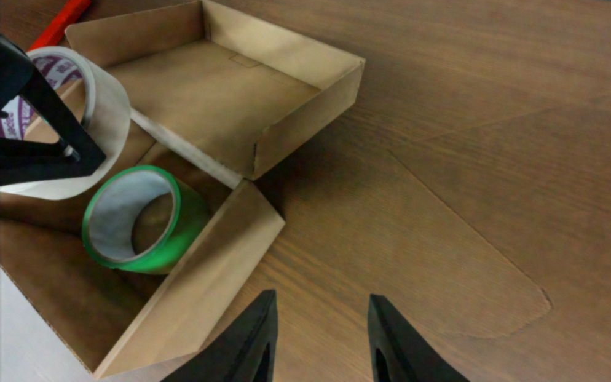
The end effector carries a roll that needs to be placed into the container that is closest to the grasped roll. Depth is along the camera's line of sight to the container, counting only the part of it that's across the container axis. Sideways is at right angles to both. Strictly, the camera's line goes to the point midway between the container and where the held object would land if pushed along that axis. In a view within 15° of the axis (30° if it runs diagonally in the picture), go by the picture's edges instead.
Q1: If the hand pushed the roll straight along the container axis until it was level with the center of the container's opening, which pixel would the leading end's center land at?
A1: [102, 150]
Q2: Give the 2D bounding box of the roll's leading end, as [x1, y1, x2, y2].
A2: [14, 70, 131, 199]
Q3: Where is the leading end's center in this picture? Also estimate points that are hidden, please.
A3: [71, 131]
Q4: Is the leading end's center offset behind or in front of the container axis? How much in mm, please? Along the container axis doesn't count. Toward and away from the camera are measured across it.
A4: behind, 12.6 mm
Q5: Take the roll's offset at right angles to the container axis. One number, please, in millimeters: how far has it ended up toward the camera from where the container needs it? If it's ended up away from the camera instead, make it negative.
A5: -12.6 mm
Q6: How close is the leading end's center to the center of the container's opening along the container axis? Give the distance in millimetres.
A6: 25.1 mm
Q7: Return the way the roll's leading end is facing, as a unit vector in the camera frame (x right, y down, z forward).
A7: [0.20, 0.22, 0.96]
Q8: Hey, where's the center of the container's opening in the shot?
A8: [87, 192]
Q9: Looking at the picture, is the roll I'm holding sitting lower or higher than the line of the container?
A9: higher
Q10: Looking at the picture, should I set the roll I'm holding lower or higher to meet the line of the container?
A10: lower
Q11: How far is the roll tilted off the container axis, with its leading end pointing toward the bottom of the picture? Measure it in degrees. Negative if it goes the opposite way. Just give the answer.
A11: -10
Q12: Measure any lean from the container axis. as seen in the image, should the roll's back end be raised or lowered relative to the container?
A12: it should be raised.
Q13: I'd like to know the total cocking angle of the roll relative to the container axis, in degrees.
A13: 10°
